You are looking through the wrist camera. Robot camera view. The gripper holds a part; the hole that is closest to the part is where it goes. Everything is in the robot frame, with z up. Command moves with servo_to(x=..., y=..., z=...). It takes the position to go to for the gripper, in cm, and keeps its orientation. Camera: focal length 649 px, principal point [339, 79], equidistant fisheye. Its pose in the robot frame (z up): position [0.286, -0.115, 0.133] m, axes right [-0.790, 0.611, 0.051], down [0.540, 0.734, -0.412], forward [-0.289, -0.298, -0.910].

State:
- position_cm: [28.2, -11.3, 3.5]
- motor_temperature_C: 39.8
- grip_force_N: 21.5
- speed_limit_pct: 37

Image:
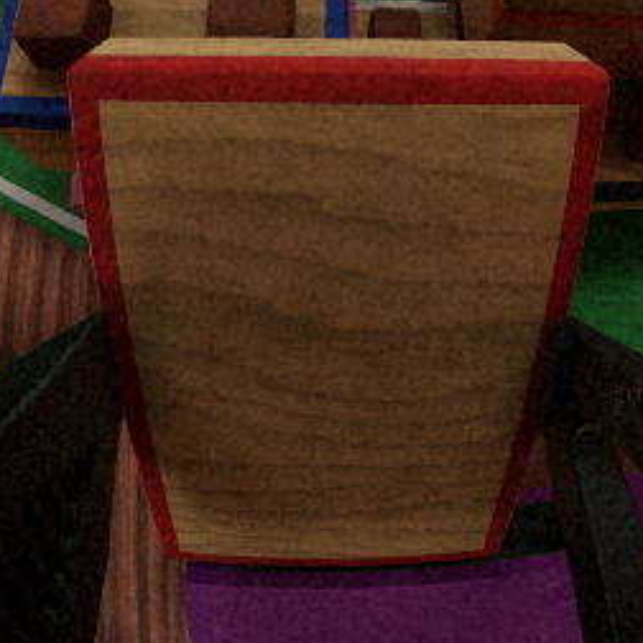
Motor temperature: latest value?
39.8 C

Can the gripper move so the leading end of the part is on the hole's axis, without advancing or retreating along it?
servo_to(x=26.7, y=-10.2, z=3.3)
